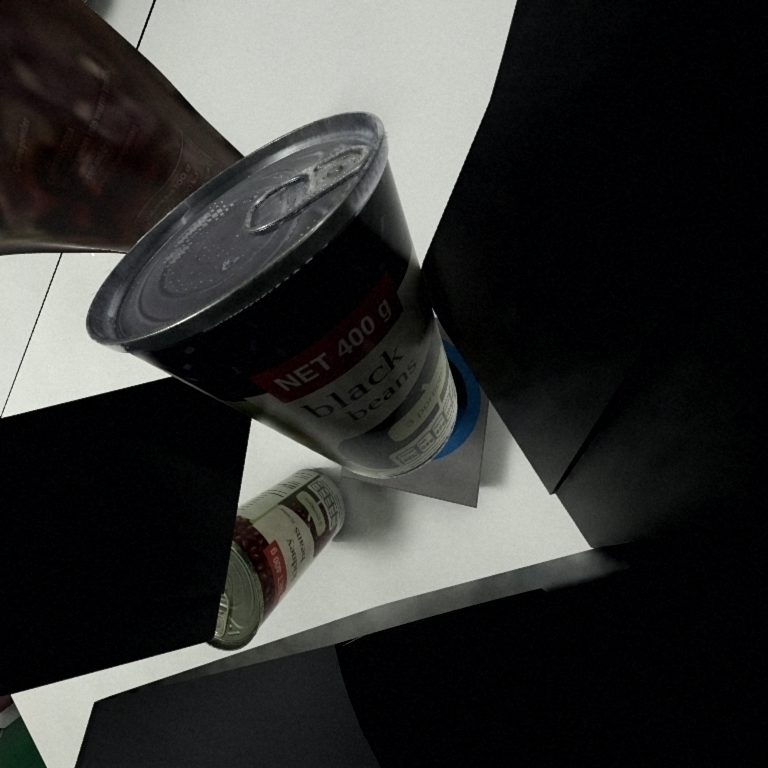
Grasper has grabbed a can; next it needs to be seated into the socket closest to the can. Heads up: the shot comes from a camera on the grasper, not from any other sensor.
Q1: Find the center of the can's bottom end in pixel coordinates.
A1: [388, 409]
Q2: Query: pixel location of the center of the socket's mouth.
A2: [412, 398]
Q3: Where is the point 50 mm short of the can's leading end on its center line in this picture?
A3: [345, 355]
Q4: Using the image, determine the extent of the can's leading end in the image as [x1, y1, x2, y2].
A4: [330, 354, 456, 478]
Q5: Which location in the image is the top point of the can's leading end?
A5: [402, 354]
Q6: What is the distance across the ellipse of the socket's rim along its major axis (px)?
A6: 105 px
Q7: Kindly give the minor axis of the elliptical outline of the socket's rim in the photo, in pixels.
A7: 102 px
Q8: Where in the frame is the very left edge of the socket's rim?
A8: [363, 396]
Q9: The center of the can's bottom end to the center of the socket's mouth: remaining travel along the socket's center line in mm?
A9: Can't tell exactly from nearly end-on: roughly 50 to 70 mm. A side view would settle it.
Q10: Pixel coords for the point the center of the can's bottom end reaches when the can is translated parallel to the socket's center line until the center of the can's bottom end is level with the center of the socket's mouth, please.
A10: [410, 398]
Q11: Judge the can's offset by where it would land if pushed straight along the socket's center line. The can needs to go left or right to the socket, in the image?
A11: Right
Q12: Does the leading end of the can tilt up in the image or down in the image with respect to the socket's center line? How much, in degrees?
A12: Down, 33°
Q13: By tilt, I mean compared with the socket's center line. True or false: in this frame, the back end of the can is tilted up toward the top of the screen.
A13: True
